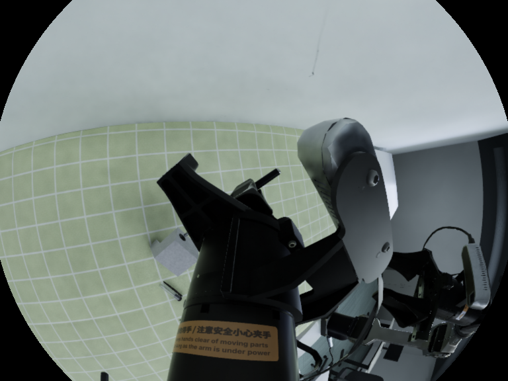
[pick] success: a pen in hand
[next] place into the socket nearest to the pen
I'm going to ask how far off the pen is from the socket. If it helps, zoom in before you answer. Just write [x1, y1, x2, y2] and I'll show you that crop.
[140, 200, 240, 300]
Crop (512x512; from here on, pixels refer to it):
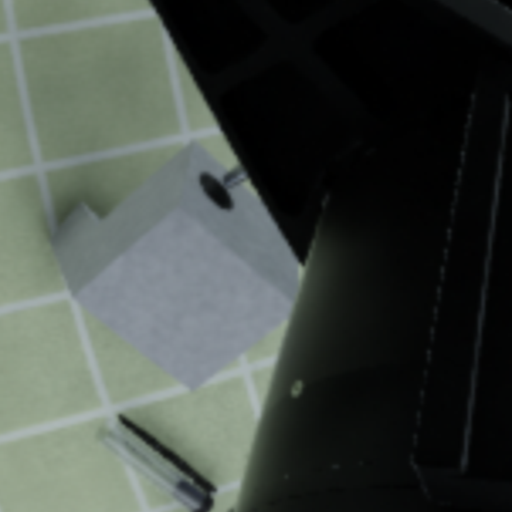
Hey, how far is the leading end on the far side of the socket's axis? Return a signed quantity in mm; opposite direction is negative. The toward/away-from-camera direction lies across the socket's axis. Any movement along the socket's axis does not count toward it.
-0.2
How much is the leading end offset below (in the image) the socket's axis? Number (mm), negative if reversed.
0.0
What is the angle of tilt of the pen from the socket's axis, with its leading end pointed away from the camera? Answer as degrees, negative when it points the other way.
8
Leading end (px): (226, 183)
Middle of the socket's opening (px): (216, 191)
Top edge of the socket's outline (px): (202, 174)
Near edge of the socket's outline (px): (209, 197)
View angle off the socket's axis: 66 degrees
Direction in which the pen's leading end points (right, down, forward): [-0.82, 0.56, 0.07]
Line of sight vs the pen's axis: 60 degrees
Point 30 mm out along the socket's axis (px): (306, 115)
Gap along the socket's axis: 3.6 mm
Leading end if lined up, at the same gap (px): (226, 182)
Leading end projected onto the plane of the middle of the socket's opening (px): (216, 191)
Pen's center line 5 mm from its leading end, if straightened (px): (240, 170)
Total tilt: 9 degrees
